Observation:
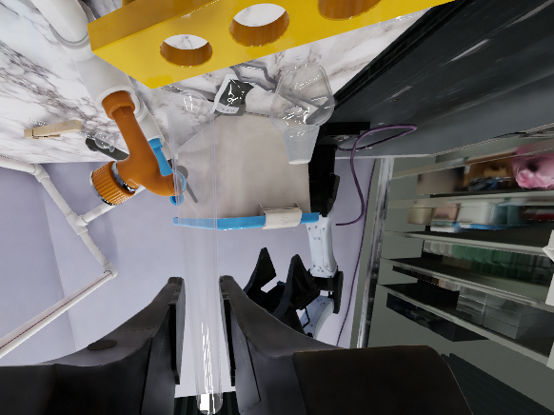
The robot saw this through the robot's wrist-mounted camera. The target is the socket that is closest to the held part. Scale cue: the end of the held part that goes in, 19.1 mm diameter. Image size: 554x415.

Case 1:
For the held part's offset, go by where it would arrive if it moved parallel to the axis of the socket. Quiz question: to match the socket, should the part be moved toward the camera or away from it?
Away from it
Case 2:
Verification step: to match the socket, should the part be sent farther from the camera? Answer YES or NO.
YES
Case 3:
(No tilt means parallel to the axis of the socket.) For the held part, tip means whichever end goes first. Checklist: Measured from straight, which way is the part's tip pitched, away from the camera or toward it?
The tip is pitched 15° toward the camera.
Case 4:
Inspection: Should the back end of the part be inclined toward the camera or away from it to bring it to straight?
The back end should be inclined 15° toward the camera.
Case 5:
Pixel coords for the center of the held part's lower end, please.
[189, 90]
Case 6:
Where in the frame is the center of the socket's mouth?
[186, 52]
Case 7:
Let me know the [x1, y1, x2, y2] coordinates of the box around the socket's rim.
[160, 34, 212, 66]
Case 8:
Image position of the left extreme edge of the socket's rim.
[160, 52]
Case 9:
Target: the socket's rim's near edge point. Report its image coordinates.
[185, 34]
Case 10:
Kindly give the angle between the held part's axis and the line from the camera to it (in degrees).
82
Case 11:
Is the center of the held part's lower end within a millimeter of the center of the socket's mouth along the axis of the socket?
No
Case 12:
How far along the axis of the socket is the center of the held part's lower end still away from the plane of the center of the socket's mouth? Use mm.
18.3 mm
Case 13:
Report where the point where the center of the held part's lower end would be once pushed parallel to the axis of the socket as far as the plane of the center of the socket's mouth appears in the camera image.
[185, 36]
